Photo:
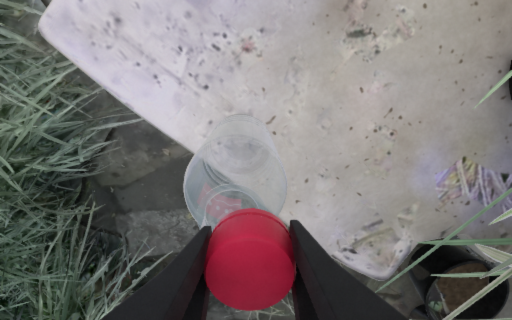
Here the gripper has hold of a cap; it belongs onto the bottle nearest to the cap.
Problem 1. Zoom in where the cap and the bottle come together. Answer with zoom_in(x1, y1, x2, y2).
zoom_in(160, 130, 340, 310)
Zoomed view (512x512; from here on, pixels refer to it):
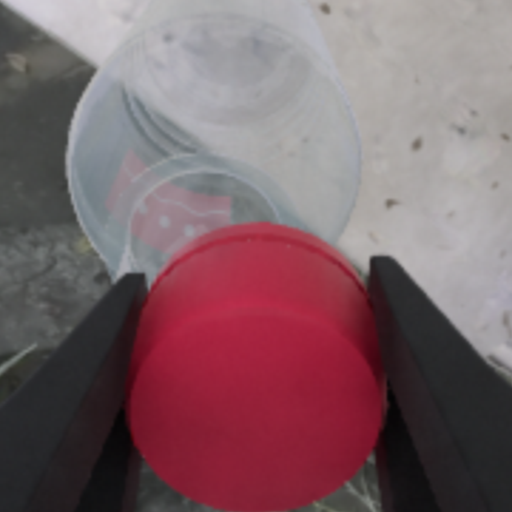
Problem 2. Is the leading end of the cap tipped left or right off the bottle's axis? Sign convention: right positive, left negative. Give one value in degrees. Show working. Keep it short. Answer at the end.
Leading end at (258,325)
10 mm back along its center line: (256,372)
If it were straight, that would be at (258,369)
The difference has a component of 1.5 px left
At about 7.93 px/mm, that's 1.5 / 7.93 = 0.2 mm
Its rear end leans asin(0.2 / 10) = 1° that way, so its leading end points right
Answer: 1
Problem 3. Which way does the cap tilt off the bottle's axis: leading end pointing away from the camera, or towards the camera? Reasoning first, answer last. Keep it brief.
If it were straight, the cap would be seen about 32° from end-on
It's seen about 35° from end-on
Its rear end leans 35 - 32 = 3° away from the camera, so its leading end points towards the camera
Answer: Towards
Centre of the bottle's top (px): (198,299)
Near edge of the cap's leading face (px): (265,222)
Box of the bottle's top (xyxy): [113, 220, 284, 373]
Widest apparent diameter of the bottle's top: 172 px
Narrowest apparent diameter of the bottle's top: 153 px
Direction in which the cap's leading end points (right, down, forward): [0.00, -0.31, 0.95]
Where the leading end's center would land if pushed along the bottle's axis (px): (257,299)
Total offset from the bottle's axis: 8.6 mm
